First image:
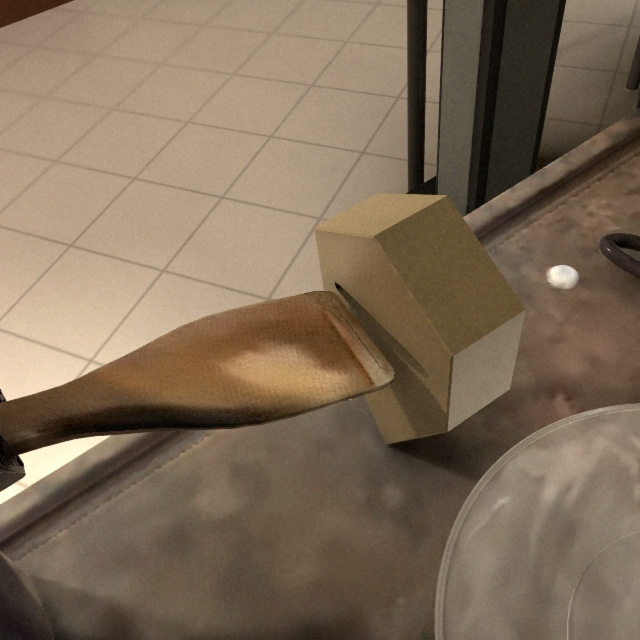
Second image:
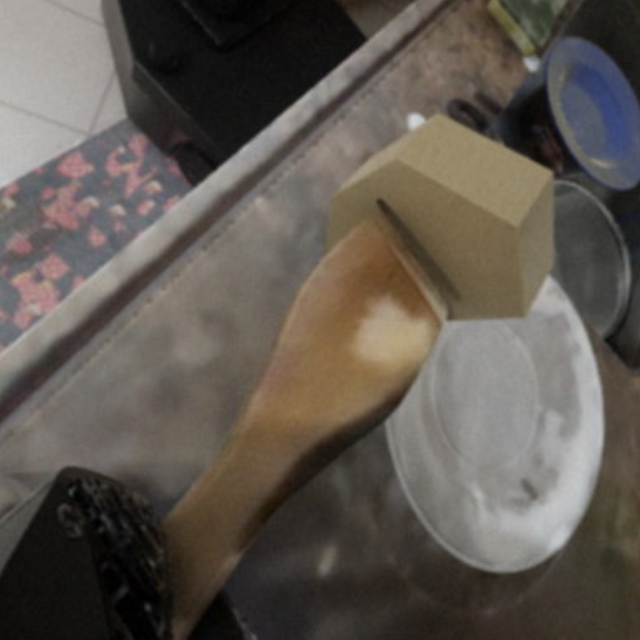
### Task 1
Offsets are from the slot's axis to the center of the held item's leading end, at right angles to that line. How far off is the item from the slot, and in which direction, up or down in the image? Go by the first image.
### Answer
2 mm up
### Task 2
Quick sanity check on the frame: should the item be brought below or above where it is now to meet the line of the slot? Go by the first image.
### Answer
Below
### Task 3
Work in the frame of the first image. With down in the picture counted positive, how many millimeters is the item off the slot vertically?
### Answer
-2 mm
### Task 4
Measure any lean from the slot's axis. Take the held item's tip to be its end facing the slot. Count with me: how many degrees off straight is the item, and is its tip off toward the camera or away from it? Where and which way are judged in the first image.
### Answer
9 degrees, away from the camera.
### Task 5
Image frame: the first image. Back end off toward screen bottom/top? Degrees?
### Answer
Toward screen top, 14°
